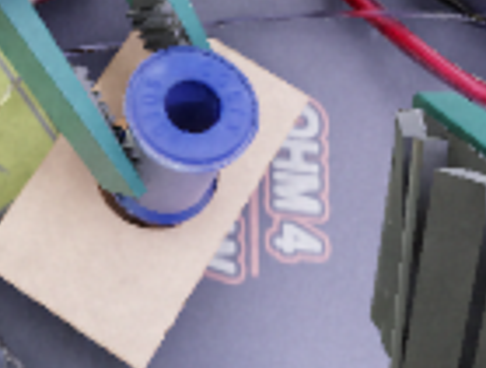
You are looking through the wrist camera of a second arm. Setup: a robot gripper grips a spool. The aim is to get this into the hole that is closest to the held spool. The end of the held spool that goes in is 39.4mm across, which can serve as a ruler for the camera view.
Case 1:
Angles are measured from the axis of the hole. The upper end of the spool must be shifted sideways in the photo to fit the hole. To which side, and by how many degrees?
Left, 5.3°
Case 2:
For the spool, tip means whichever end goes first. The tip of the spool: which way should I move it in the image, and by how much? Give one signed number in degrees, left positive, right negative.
-5.3°
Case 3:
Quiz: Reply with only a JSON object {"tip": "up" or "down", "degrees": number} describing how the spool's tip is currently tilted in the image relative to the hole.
{"tip": "down", "degrees": 8.8}
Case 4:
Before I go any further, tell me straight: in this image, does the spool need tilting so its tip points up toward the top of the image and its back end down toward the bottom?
Yes
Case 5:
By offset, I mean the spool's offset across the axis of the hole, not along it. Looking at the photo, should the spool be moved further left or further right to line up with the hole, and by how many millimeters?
Further left, 2.0 mm
